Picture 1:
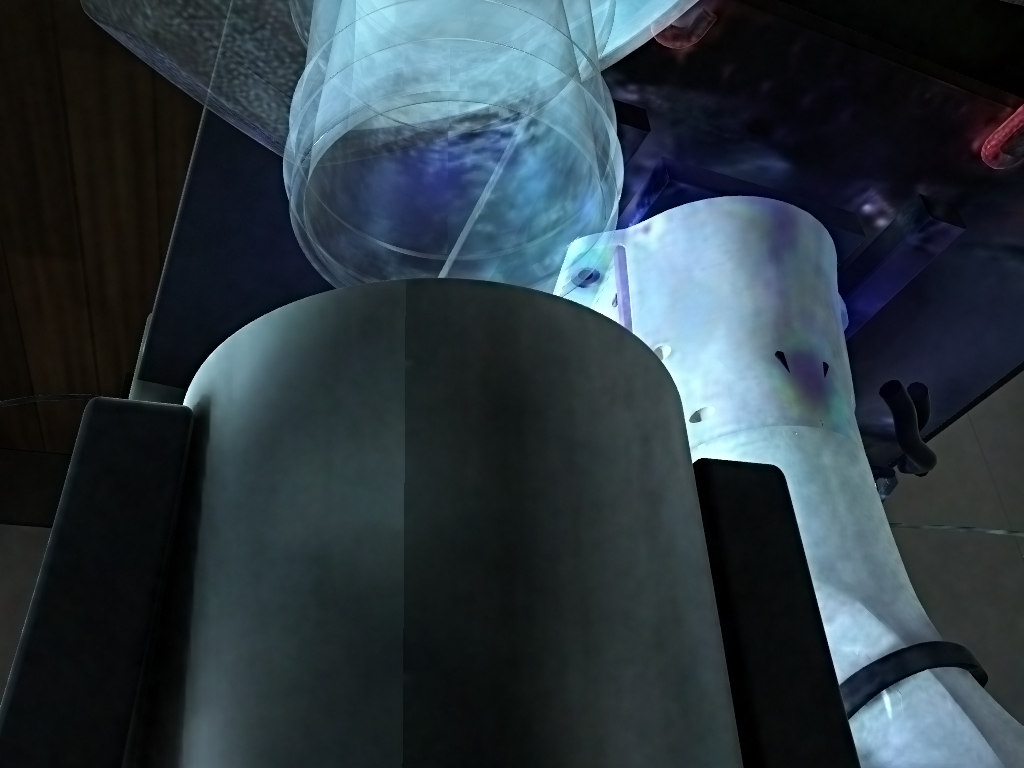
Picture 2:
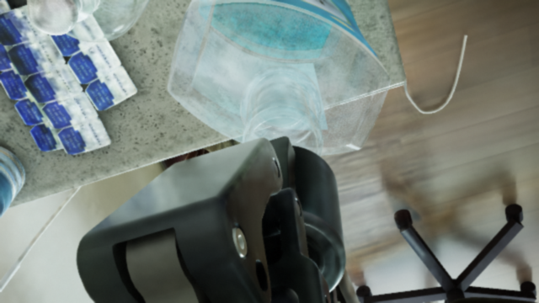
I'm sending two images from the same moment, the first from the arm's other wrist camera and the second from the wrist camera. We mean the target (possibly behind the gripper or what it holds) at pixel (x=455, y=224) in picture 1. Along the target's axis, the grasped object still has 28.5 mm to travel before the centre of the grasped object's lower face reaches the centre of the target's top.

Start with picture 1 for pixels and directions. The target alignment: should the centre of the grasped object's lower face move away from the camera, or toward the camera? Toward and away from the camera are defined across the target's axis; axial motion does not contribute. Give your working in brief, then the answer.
Picture 1: leading end at (437, 441), target at (455, 224)
Picture 2: leading end at (284, 191), target at (283, 150)
Let g be the gap along the axis, d the offset away from picture 1's camera, and s the offset to the right in picture 1
s ≈ -1.7 mm
In picture 1 it looks 18.8 mm out along the axis: 0.69 g + 0.72 d + 0.01 s = 18.8
In picture 2 it looks 16.2 mm out along the axis: 0.5 g - 0.39 d - 0.77 s = 16.2
Solving: g = 28.7 mm, d = -1.4 mm
Answer: Away
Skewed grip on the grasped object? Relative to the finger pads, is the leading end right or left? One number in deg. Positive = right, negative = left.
-1
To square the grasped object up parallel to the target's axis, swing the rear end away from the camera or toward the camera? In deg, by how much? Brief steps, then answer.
If it were straight, the grasped object would be seen about 56° from end-on
It's seen about 55° from end-on
Its rear end leans 56 - 55 = 1° toward the camera, so its leading end points away from the camera
Answer: Away, 1°
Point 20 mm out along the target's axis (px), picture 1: (456, 373)
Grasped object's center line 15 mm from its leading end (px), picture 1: (439, 598)
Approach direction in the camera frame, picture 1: [-0.04, -0.79, 0.61]
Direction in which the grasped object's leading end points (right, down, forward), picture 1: [-0.05, -0.79, 0.62]
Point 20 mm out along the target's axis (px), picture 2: (284, 175)
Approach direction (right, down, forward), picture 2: [0.00, -0.51, 0.86]
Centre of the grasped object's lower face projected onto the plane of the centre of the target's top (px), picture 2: (282, 154)
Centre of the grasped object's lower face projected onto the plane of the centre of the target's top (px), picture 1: (439, 215)
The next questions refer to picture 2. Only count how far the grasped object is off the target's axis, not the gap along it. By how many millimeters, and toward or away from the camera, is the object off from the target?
2.1 mm away from the camera.
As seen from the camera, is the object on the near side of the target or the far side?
far
